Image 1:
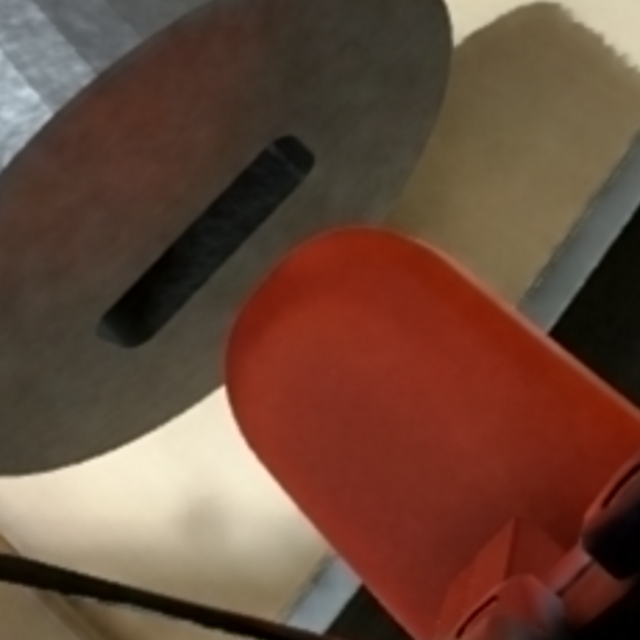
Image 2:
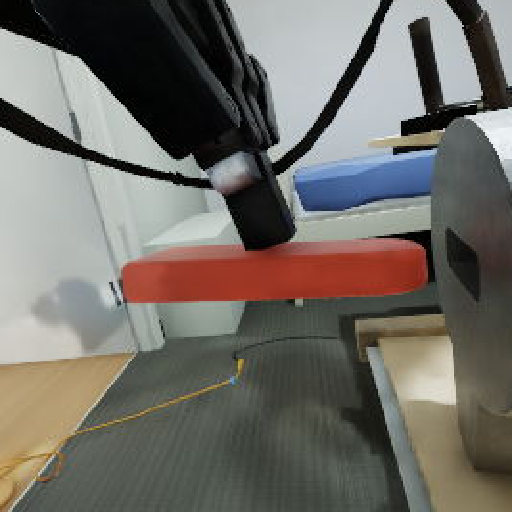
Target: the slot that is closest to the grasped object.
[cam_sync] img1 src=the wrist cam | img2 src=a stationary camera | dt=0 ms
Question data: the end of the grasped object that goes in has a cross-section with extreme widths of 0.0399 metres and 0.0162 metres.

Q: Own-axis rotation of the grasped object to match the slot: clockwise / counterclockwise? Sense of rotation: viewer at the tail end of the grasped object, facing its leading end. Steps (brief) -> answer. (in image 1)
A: Across its leading end, its midline runs from [236, 331] to [323, 231]
Matched to the slot, that would run from [233, 330] to [326, 233]
So it's rolled about 8° counterclockwise
Answer: clockwise
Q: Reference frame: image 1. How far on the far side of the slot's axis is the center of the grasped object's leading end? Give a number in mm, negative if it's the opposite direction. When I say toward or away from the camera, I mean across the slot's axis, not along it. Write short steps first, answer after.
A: Image 1: leading end at [279, 282], slot at [207, 245]
Image 2: leading end at [424, 262], slot at [460, 260]
Let g be the gap along the axis, d the offset away from image 1's camera, and s the offset to the right in image 1
s ≈ 3.9 mm
In image 1 it looks 10.6 mm out along the axis: 0.91 g + 0.42 d = 10.6
In image 2 it looks 0.0 mm across the axis (down is positive): 0.89 d + 0.46 s = 0.0
Solving: g = 12.6 mm, d = -2.0 mm
Answer: -2.0
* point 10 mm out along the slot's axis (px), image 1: [251, 292]
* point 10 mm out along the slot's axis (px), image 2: [430, 261]
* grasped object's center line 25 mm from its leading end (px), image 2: [354, 264]
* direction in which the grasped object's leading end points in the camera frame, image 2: [0.95, -0.07, -0.30]
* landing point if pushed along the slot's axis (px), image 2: [463, 259]
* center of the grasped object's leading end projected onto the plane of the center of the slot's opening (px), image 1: [222, 222]
